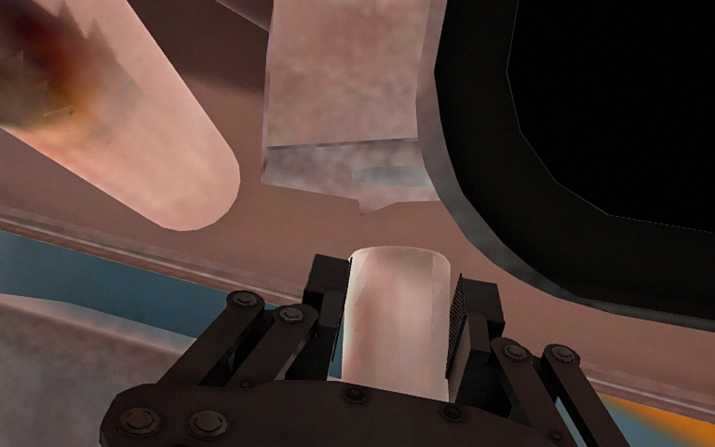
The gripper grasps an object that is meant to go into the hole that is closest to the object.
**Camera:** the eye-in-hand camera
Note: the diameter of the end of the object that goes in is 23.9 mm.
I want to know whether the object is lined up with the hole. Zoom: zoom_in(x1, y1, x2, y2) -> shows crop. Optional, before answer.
zoom_in(270, 120, 570, 420)
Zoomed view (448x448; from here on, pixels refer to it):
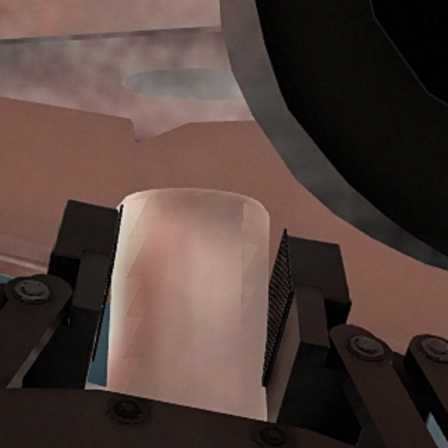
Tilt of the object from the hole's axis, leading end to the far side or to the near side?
far side
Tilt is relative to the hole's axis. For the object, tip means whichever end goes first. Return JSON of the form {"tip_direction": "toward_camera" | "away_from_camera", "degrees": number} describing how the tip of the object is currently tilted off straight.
{"tip_direction": "away_from_camera", "degrees": 7.1}
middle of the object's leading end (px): (192, 204)
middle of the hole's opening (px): (199, 85)
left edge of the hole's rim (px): (121, 83)
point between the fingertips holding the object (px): (193, 254)
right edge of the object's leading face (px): (269, 207)
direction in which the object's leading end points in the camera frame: [0.05, -0.96, 0.26]
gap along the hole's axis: 0.0191 m
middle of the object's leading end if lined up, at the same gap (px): (196, 204)
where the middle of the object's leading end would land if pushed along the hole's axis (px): (195, 85)
